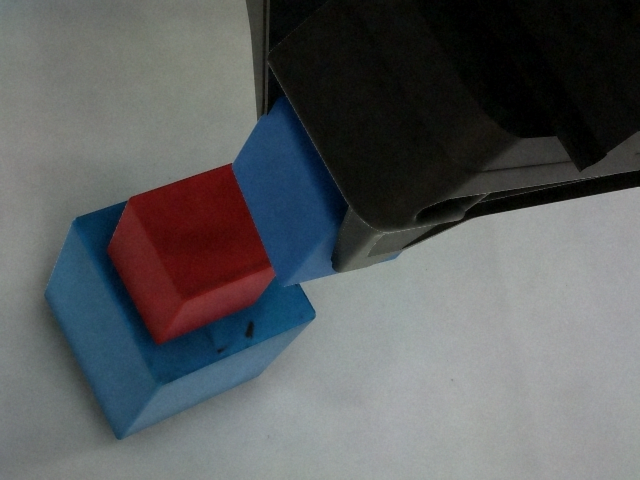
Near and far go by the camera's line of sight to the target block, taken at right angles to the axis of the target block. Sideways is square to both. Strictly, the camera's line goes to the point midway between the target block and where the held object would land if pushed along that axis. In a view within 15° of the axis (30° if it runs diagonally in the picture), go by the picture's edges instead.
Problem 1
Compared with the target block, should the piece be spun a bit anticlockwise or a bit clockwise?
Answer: anticlockwise

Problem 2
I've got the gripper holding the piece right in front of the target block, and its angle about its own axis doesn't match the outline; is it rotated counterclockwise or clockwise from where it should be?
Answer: It's rotated 8° clockwise from where it should be.

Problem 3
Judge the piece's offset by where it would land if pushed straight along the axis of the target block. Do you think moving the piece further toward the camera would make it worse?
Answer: Yes

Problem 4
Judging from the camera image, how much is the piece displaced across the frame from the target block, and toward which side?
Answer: 17 mm toward the right

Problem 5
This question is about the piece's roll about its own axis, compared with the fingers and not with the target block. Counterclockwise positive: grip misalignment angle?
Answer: -6°

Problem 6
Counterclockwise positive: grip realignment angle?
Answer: +6°

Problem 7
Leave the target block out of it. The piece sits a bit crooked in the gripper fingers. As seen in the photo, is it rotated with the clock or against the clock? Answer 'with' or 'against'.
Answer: with
